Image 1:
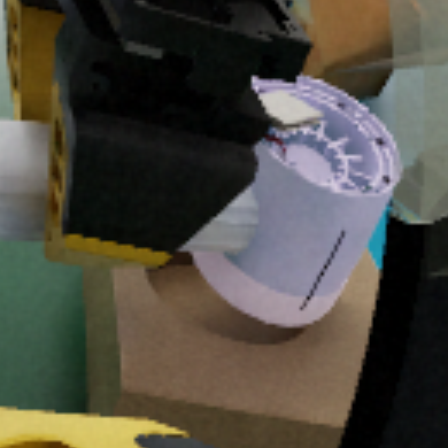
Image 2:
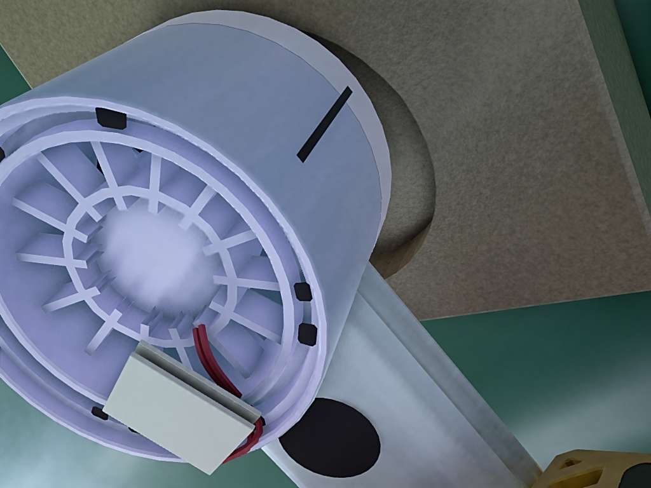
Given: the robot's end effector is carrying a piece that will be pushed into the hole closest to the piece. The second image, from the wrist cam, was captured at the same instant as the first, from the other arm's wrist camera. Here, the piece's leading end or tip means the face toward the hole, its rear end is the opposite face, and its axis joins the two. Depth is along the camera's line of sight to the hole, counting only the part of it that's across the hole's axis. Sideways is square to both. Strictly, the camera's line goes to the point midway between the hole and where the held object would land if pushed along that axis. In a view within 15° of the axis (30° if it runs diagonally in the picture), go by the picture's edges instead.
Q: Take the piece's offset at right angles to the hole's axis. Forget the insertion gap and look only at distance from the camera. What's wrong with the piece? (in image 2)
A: Too close to the camera.
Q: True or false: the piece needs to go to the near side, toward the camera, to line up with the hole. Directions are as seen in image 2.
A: False
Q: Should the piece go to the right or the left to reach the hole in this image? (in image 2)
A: The right
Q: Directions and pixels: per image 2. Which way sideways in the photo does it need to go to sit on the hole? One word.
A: right
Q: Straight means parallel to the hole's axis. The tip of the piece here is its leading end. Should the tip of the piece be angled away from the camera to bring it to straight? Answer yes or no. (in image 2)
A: no
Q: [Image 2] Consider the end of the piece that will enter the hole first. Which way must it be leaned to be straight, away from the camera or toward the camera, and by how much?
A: Toward the camera, 11°
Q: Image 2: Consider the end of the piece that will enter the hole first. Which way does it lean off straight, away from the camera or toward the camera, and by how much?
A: Away from the camera, 11°
